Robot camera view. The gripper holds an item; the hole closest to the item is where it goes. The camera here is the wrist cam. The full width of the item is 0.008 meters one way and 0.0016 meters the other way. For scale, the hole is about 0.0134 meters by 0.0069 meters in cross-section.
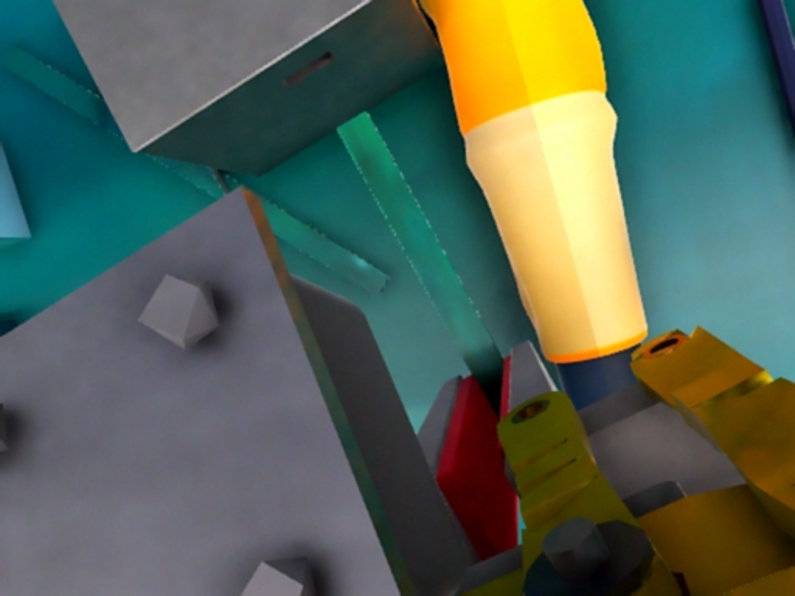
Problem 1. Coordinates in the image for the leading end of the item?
[351, 119]
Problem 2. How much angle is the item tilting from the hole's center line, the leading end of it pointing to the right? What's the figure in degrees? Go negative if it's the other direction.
-0.8
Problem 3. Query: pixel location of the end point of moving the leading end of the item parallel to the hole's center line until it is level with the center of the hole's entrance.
[319, 60]
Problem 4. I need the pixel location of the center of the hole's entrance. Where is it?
[308, 70]
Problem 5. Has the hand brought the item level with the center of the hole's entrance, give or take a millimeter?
no
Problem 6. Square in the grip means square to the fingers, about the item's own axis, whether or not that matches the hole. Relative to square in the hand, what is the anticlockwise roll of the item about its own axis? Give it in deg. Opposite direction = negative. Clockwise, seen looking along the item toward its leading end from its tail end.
-5.2
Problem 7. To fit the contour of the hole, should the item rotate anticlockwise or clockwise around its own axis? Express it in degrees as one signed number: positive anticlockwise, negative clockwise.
+4.4
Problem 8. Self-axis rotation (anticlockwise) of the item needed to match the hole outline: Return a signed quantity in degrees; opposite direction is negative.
+4.4
